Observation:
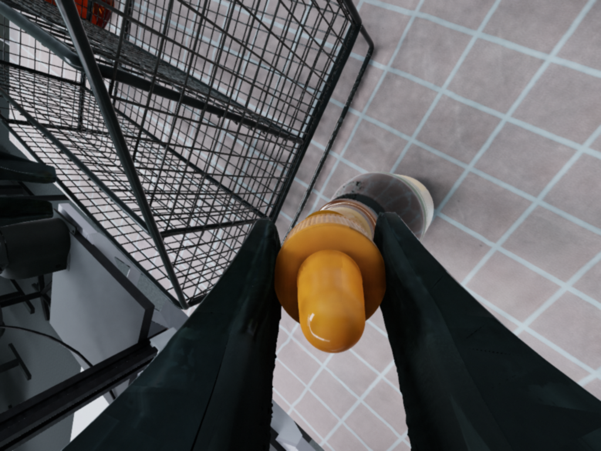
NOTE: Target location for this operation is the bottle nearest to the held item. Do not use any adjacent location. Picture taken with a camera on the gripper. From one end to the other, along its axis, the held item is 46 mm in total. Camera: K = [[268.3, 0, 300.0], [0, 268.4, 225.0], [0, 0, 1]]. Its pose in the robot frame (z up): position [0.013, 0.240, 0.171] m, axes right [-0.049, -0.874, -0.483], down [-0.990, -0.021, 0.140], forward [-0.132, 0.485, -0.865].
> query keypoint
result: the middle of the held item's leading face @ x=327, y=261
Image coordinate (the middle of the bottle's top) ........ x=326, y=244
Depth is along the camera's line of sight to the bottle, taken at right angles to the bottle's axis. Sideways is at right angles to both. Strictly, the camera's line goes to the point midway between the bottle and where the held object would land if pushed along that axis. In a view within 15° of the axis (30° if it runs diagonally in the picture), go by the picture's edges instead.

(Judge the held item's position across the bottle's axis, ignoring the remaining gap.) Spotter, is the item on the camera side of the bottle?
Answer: Yes
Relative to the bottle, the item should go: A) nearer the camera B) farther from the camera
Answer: B
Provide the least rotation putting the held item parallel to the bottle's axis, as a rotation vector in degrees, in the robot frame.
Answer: [-24, -1, 0]
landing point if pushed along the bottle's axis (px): x=337, y=255
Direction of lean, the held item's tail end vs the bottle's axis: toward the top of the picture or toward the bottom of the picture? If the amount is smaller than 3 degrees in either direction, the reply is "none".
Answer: down
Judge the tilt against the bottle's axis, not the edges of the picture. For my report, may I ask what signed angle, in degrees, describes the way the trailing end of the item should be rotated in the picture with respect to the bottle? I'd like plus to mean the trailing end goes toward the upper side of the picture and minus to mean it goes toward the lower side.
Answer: +11°
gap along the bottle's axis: 9 mm
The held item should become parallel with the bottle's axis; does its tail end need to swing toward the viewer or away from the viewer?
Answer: away
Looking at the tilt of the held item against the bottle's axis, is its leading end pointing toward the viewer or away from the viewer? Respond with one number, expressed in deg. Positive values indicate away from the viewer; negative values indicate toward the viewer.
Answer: 21
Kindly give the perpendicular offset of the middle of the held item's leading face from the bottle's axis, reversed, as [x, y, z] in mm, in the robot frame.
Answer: [3.5, 4.0, 0.0]
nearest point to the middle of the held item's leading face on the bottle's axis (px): x=316, y=249
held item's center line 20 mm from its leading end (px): x=328, y=280
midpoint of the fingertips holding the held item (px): x=326, y=237
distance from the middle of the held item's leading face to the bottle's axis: 5 mm
